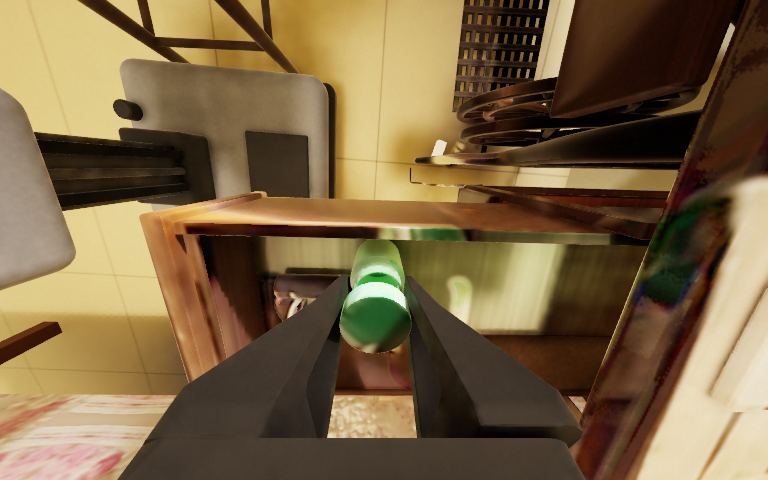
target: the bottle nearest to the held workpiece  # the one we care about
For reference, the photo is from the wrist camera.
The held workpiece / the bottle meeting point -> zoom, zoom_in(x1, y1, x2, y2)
zoom_in(340, 250, 440, 350)
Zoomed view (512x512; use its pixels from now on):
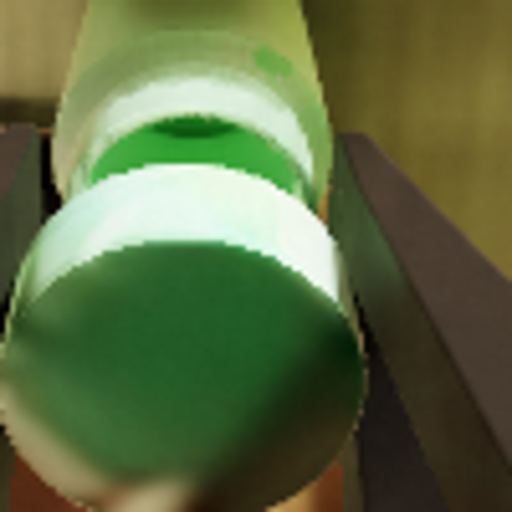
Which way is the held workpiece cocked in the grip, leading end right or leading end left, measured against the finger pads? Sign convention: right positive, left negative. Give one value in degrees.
0
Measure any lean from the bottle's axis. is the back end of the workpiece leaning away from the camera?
yes
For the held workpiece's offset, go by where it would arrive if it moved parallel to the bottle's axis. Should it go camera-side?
Yes.
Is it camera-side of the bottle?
No.
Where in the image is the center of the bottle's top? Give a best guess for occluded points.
(191, 223)
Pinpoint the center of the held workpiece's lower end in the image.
(183, 305)
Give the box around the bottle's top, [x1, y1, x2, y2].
[61, 106, 319, 333]
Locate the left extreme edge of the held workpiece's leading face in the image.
(15, 304)
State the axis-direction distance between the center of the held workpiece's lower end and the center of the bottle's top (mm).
10.2
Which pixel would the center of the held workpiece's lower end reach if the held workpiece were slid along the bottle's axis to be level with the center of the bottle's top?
(185, 241)
